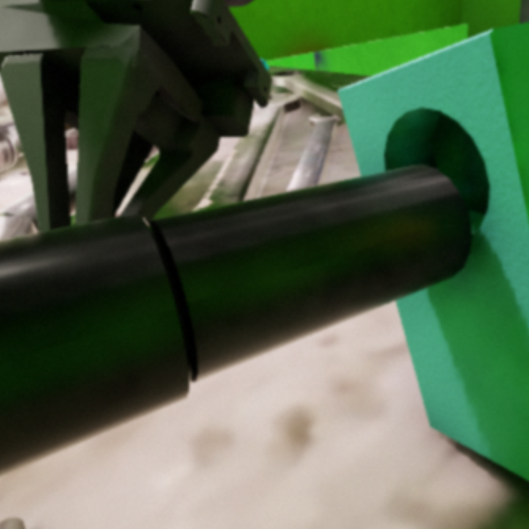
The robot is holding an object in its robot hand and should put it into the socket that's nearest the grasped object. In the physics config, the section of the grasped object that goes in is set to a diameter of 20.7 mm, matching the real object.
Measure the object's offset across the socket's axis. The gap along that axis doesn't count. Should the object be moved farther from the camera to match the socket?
No
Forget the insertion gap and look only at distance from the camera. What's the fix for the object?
Move it toward the camera.
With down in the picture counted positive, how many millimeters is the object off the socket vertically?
7.0 mm
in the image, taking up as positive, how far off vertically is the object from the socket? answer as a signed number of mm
-7.0 mm
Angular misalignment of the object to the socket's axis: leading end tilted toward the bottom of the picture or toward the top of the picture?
Down
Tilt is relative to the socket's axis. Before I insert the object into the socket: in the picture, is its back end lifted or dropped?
Lifted
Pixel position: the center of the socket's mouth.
(431, 177)
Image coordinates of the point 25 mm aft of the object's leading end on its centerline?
(307, 259)
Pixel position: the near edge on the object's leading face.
(469, 206)
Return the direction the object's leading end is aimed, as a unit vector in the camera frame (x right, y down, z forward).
[0.82, -0.21, 0.53]
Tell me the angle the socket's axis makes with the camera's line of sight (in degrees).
47
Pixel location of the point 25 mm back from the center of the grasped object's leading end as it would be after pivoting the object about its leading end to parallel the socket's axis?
(313, 279)
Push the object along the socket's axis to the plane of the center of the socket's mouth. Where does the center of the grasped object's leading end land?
(436, 218)
